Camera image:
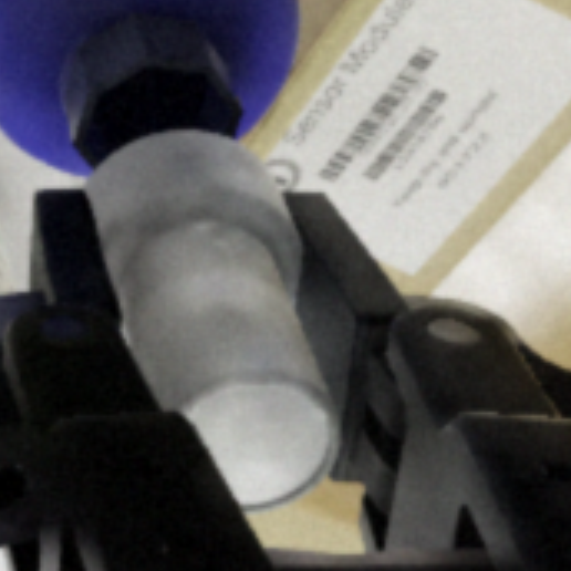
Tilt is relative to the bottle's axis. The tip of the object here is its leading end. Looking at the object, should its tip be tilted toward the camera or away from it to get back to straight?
toward
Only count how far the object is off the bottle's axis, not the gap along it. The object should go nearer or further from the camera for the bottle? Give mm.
Nearer, 9.8 mm.
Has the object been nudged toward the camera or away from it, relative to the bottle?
Away from it
